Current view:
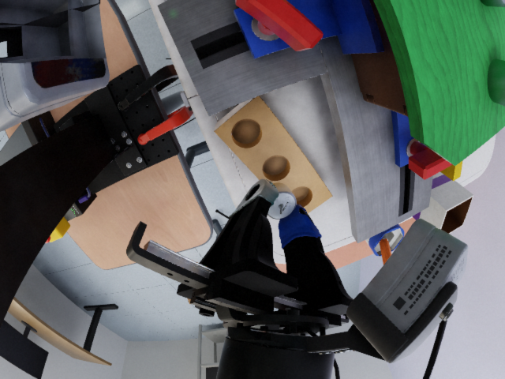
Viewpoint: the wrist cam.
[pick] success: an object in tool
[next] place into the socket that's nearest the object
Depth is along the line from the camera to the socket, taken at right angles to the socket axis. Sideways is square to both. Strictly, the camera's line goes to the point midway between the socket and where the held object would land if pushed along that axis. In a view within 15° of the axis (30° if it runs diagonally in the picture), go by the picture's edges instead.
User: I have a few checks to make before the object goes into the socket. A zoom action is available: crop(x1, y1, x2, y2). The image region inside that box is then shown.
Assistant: crop(210, 150, 310, 250)
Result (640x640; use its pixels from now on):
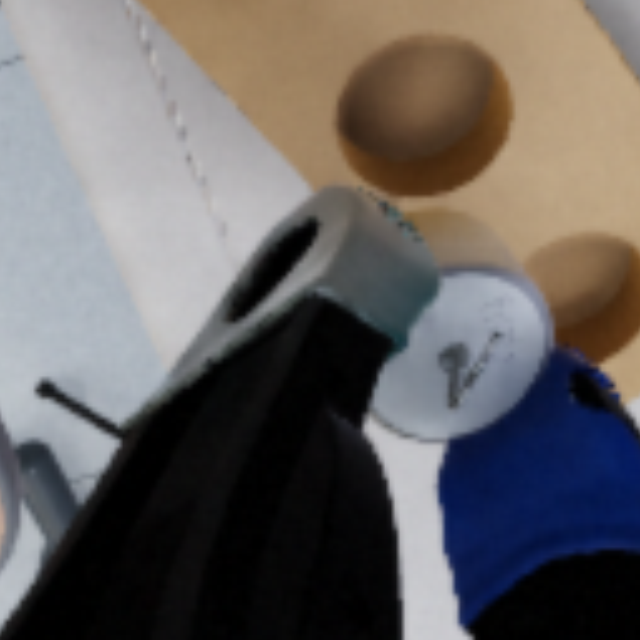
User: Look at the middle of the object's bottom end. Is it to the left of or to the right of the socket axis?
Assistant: left
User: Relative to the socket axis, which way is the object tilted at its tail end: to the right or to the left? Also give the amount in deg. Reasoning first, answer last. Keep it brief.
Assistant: Leading end at (420, 295)
20 mm back along its center line: (469, 382)
If it were straight, that would be at (453, 389)
The difference has a component of 17.6 px to the right
At about 8.92 px/mm, that's 17.6 / 8.92 = 2.0 mm
Its tail end leans asin(2.0 / 20) = 6° that way, so its leading end points to the left
Answer: 6 deg right
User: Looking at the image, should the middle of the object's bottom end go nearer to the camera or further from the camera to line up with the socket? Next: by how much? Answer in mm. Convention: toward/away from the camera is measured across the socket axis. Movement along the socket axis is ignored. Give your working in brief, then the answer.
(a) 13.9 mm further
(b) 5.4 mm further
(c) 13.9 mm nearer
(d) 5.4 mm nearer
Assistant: Leading end at (420, 295), socket at (424, 117)
Gap along the axis ≈ 33.1 mm
Pushed straight in, it lands at (377, 173)
Its miss has a component of 33.6 px further from the camera
Scale that way ≈ 6.18 px/mm
Offset = 33.6 / 6.18 = 5.4 mm
Answer: d
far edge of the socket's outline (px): (453, 190)
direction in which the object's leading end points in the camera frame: [-0.19, -0.46, 0.87]
